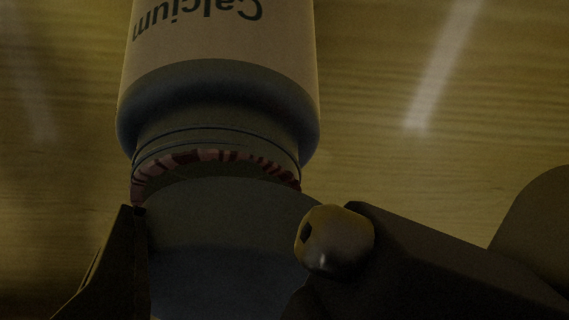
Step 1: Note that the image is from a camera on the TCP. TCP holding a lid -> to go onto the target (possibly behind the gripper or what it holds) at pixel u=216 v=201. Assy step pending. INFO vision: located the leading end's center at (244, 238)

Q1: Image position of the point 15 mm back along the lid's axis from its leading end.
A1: (235, 296)

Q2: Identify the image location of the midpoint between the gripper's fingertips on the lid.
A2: (235, 261)

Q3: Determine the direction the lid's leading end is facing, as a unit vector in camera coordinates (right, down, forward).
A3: [0.09, -0.79, 0.60]

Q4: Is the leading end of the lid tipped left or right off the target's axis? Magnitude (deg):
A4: right, 7°

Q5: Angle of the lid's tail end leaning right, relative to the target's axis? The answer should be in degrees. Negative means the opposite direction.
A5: -7

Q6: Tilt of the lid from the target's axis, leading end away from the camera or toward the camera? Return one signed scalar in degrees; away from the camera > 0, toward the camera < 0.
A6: 3

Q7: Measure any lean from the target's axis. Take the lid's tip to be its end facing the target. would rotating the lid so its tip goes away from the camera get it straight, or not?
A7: no

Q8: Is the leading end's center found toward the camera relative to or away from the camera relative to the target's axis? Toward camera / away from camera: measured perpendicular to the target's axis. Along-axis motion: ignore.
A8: away

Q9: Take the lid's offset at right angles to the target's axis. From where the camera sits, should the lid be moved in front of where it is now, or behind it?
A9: in front
